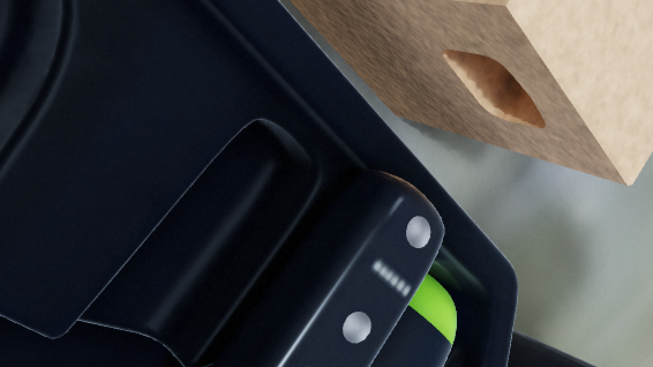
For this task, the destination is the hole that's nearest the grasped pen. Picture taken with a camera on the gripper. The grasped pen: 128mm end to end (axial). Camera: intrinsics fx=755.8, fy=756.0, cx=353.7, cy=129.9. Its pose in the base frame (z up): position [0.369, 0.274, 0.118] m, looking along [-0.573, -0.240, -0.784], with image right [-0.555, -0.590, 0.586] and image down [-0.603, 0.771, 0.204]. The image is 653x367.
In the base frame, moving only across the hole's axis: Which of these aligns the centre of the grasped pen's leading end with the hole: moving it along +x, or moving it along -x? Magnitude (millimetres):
-x, 3.1 mm
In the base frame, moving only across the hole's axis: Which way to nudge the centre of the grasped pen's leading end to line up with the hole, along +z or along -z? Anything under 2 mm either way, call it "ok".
ok
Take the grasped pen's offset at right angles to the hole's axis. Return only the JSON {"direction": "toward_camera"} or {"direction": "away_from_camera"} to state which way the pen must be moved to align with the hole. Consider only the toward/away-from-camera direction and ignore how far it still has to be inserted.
{"direction": "away_from_camera"}
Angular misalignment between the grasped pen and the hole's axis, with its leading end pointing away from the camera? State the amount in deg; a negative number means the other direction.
0
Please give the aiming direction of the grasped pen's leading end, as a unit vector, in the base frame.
[0.04, -1.00, -0.01]
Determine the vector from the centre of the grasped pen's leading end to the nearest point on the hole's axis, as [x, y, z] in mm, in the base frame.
[-3.1, -0.1, -0.5]
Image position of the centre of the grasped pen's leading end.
(411, 189)
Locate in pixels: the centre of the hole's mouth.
(495, 89)
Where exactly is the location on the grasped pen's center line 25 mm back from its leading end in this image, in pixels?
(309, 342)
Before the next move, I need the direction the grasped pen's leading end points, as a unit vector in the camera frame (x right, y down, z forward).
[0.56, -0.80, 0.22]
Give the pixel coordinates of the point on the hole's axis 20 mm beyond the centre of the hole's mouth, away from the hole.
(421, 199)
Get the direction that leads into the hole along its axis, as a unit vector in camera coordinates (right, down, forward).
[0.57, -0.79, 0.22]
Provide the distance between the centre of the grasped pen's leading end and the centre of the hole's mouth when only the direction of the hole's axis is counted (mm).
20.1 mm
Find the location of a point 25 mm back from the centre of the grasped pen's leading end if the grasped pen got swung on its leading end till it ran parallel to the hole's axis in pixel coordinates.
(307, 341)
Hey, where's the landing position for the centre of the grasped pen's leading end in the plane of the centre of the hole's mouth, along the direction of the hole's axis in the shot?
(488, 77)
